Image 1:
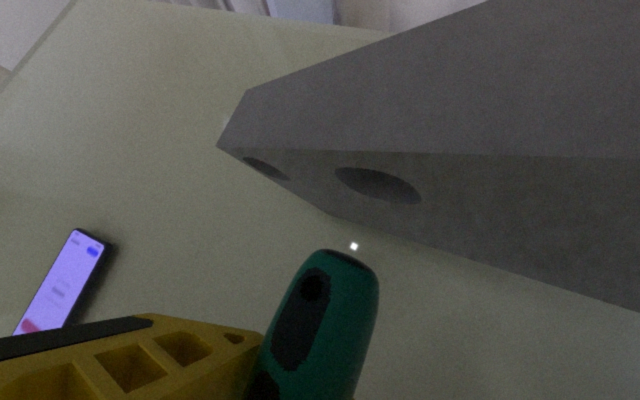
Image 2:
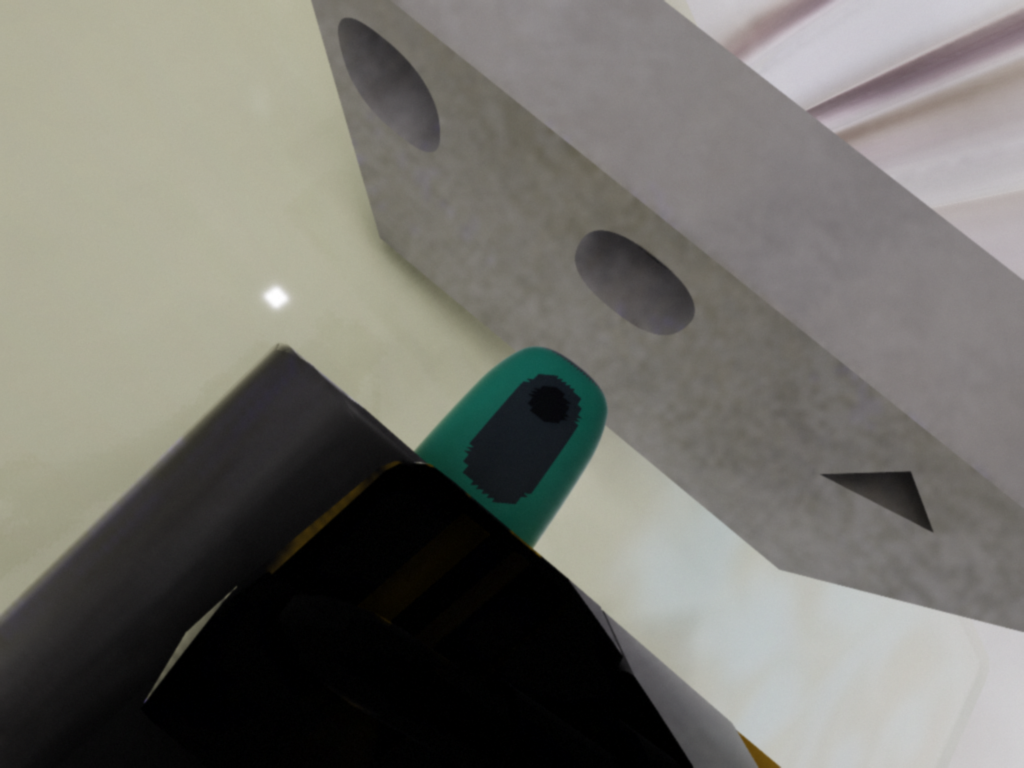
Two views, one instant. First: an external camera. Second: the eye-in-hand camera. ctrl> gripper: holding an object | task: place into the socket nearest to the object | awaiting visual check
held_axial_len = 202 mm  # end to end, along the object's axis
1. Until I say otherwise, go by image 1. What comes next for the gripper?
Move the object 3 mm to the far side. Then slide it straight in.

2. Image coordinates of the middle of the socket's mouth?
(375, 186)

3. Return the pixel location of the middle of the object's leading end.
(349, 254)

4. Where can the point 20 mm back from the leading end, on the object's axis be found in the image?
(325, 315)

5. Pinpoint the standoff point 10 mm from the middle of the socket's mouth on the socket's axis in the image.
(365, 211)

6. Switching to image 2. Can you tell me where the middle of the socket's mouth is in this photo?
(630, 286)

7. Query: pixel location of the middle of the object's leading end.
(572, 370)

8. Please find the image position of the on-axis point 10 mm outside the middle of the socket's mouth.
(605, 316)

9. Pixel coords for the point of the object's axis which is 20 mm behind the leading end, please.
(516, 442)

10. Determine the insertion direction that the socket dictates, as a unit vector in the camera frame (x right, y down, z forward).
[0.63, -0.74, 0.24]

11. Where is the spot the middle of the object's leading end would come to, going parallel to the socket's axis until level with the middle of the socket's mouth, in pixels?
(640, 287)

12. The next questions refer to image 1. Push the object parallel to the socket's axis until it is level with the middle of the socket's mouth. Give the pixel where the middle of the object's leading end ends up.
(377, 184)
